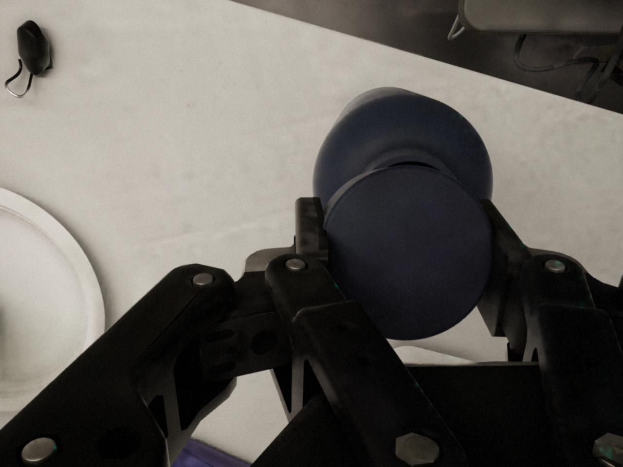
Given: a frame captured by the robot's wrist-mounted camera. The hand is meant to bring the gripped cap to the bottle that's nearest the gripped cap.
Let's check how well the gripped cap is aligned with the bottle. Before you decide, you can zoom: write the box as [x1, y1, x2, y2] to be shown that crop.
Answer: [190, 120, 470, 400]
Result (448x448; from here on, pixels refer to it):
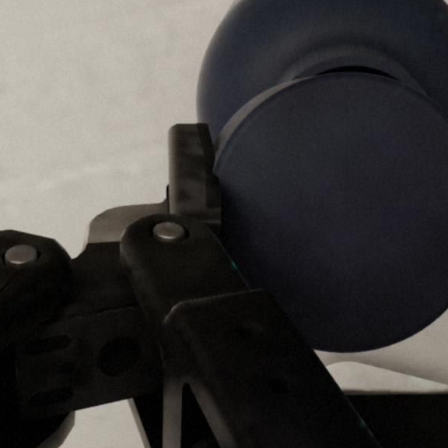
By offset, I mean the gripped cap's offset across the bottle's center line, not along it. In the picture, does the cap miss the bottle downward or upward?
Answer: It misses downward in the picture.
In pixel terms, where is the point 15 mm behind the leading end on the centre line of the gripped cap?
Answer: (334, 205)
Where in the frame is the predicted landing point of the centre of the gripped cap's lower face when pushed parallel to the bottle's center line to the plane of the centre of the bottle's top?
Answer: (313, 156)
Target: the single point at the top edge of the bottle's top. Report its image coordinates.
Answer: (354, 54)
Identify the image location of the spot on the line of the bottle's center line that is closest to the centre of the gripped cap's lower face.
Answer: (364, 182)
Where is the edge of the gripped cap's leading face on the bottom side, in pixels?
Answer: (319, 315)
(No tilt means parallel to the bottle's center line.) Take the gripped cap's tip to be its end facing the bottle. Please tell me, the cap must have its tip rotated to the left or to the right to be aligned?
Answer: To the right.
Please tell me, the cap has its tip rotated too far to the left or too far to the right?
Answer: Too far to the left.
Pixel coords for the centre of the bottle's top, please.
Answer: (351, 143)
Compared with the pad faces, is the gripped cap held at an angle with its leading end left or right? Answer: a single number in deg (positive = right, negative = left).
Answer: 1
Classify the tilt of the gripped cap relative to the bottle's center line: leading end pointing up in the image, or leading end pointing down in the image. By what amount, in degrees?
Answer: 10° down
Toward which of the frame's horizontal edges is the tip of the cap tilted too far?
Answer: Toward the bottom edge
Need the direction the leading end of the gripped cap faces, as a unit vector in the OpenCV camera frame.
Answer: [-0.03, -0.08, 1.00]
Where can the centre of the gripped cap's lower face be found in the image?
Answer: (320, 197)
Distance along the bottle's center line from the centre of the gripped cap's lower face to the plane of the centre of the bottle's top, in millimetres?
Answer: Unclear when looking along the axis: about 21 to 43 mm. A look from the side would help.
